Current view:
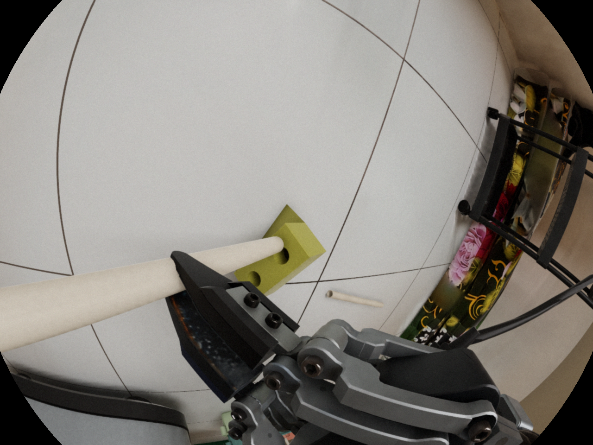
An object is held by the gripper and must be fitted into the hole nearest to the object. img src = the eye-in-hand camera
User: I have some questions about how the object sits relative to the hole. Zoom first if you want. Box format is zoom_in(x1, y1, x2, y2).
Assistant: zoom_in(220, 190, 320, 290)
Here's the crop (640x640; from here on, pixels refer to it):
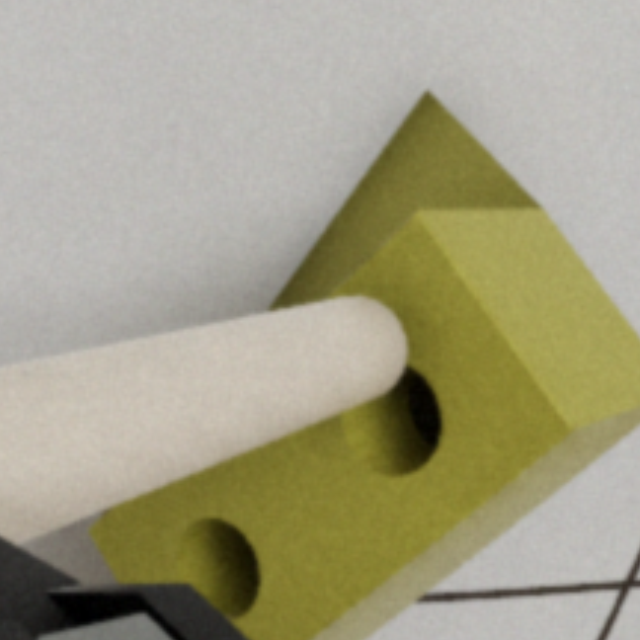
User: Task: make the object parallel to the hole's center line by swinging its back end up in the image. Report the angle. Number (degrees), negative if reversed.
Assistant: 4
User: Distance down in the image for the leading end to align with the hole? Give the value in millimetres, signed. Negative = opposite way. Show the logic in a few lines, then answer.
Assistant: Leading end at (357, 348), hole at (390, 418)
Gap along the axis ≈ 4.5 mm
Pushed straight in, it lands at (373, 345)
Its miss has a component of 74.8 px up in the image
Scale that way ≈ 6.64 px/mm
Offset = 74.8 / 6.64 = 11.3 mm
Answer: 11.3
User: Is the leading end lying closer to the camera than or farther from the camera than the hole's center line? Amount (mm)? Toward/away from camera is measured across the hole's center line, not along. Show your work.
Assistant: Leading end at (357, 348), hole at (390, 418)
Gap along the axis ≈ 4.5 mm
Pushed straight in, it lands at (373, 345)
Its miss has a component of 2.3 px farther from the camera
Scale that way ≈ 5.6 px/mm
Offset = 2.3 / 5.6 = 0.4 mm
Answer: 0.4 mm farther
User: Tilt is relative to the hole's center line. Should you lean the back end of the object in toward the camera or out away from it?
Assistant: away
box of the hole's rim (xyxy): [341, 360, 441, 476]
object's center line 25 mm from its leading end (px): (290, 369)
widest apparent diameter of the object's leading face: 105 px
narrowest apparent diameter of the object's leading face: 97 px
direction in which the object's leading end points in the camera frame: [0.26, -0.02, 0.96]
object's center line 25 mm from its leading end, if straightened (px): (255, 364)
